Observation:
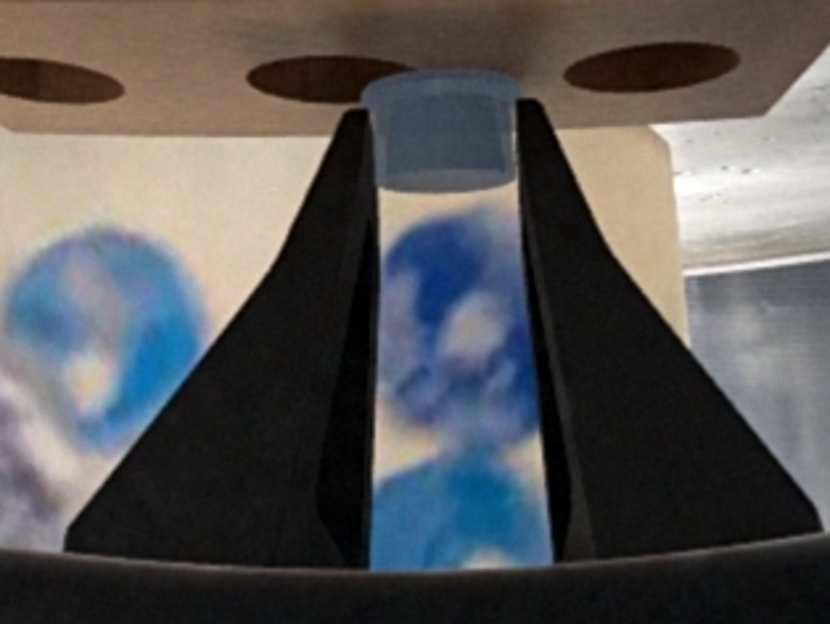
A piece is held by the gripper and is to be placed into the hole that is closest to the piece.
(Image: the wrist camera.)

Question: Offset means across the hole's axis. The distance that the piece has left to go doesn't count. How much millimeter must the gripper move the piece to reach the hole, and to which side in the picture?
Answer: 14.8 mm to the left
